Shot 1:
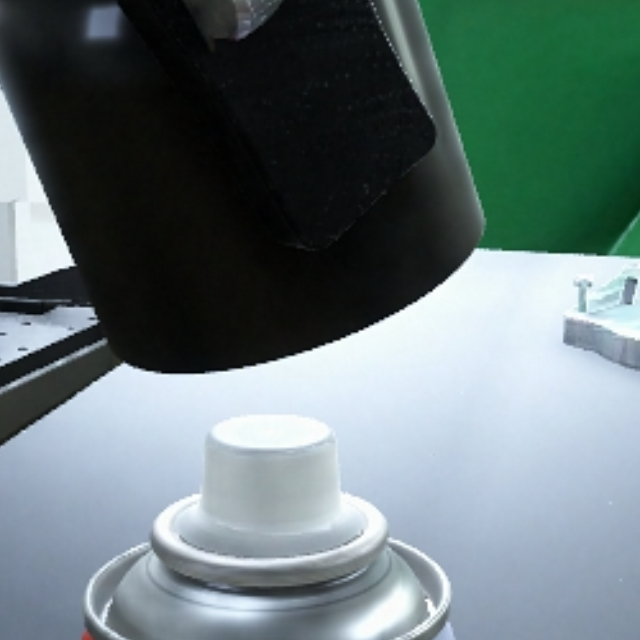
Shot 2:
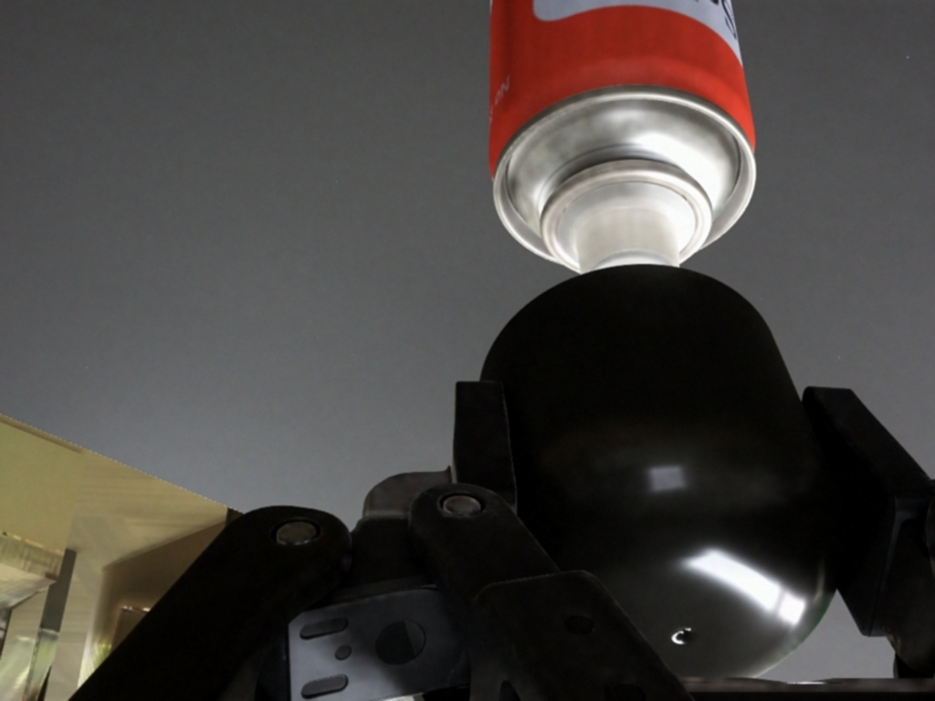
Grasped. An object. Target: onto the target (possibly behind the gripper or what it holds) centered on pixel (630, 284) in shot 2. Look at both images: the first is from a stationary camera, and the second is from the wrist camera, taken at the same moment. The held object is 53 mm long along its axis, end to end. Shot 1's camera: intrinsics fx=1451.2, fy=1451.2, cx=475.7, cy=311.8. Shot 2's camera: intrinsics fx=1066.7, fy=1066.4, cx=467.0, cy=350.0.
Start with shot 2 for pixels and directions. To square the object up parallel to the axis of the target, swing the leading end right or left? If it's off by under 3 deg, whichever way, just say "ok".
Right
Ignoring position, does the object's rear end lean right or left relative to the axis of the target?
Right
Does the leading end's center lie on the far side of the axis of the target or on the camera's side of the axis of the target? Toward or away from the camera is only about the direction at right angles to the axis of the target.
Far side
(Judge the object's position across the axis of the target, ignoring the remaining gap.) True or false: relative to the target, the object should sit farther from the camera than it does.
False
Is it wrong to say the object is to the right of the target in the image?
Yes
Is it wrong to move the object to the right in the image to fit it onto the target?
No
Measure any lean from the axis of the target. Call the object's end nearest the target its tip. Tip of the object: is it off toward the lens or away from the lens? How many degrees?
Away from the lens, 21.1°
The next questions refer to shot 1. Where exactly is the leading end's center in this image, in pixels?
x=296, y=273
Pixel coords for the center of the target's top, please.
x=271, y=430
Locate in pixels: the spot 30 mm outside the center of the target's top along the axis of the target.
x=272, y=210
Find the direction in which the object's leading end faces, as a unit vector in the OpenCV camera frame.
[0.27, 0.87, 0.41]
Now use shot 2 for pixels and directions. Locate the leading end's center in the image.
x=628, y=393
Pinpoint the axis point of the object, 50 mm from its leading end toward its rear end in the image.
x=680, y=617
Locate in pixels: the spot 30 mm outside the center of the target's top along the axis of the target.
x=642, y=427
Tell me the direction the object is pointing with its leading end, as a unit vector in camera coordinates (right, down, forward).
[-0.01, -0.57, 0.82]
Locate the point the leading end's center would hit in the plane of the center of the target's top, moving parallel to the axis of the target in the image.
x=620, y=293
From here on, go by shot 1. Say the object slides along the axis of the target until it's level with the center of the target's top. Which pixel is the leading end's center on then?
x=295, y=429
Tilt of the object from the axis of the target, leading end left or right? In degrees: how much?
Right, 19.0 deg
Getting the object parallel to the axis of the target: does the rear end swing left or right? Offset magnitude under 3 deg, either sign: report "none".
Right
